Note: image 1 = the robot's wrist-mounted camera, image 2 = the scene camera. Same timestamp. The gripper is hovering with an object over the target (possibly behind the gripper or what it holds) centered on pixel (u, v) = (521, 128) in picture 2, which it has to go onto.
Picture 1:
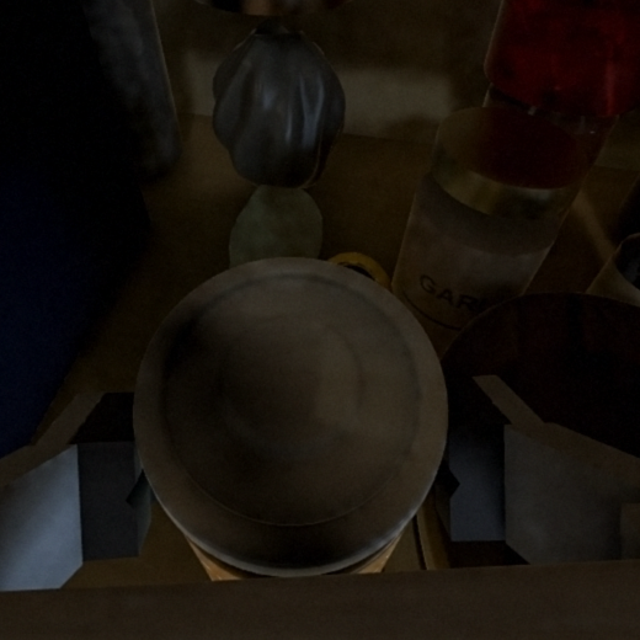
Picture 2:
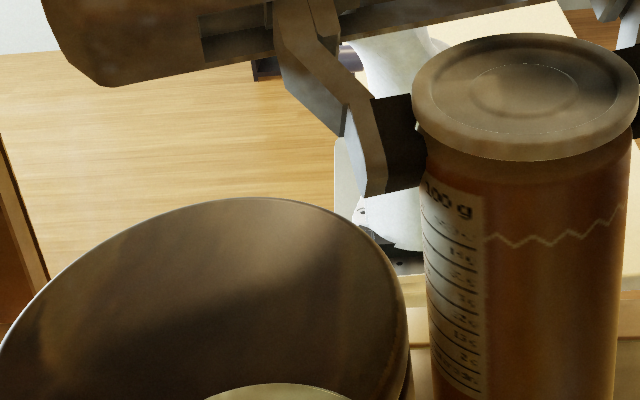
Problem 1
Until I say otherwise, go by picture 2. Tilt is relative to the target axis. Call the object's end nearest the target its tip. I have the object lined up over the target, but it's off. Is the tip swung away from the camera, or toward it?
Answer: Away from the camera.
